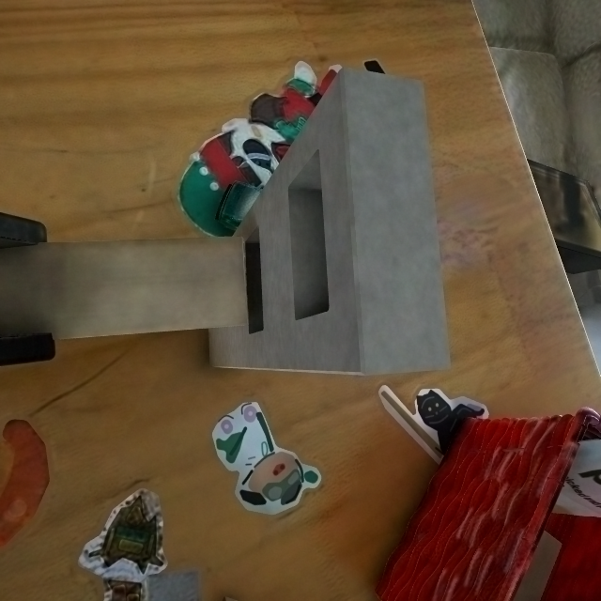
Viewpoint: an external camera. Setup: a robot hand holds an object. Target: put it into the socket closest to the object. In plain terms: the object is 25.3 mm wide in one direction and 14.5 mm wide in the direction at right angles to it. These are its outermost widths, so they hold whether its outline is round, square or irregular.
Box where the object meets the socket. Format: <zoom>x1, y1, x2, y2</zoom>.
<zoom>0, 80, 360, 440</zoom>
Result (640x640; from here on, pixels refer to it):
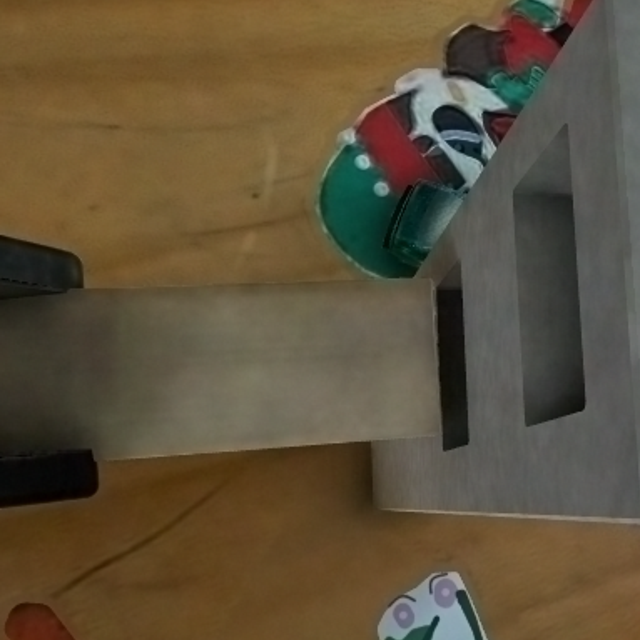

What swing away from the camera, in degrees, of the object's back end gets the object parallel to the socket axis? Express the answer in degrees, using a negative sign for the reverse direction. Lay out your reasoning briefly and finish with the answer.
If it were straight, the object would be seen about 78° from end-on
It's seen about 85° from end-on
Its back end leans 85 - 78 = 7° away from the camera, so its leading end points toward the camera
Answer: -7

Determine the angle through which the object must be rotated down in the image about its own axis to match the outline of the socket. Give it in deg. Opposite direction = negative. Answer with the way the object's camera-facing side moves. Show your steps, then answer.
Across its leading end, its midline runs from (429, 283) to (439, 434)
Matched to the socket, that would run from (428, 285) to (440, 433)
So it's rolled about 6° down in the image
Answer: -6

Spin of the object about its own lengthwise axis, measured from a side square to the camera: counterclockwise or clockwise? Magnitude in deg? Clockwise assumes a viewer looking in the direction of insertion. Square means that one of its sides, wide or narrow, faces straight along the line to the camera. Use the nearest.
4 deg counterclockwise

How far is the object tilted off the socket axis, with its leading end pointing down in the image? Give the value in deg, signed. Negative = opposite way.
-3

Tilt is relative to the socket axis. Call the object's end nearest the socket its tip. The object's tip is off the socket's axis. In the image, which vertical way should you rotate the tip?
Down

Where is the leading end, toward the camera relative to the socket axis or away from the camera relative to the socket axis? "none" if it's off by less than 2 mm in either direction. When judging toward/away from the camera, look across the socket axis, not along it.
none

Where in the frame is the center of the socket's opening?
(451, 359)

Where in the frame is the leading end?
(434, 358)

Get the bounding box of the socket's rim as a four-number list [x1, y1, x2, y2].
[436, 256, 469, 452]

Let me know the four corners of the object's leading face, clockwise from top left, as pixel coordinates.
(433, 276), (443, 435), (435, 433), (426, 290)

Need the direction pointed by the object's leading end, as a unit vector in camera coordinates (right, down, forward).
[0.97, -0.06, 0.21]

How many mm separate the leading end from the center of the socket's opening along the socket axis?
2.9 mm

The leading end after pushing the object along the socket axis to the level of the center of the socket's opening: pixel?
(451, 358)

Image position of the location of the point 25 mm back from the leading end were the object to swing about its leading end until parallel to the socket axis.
(277, 358)
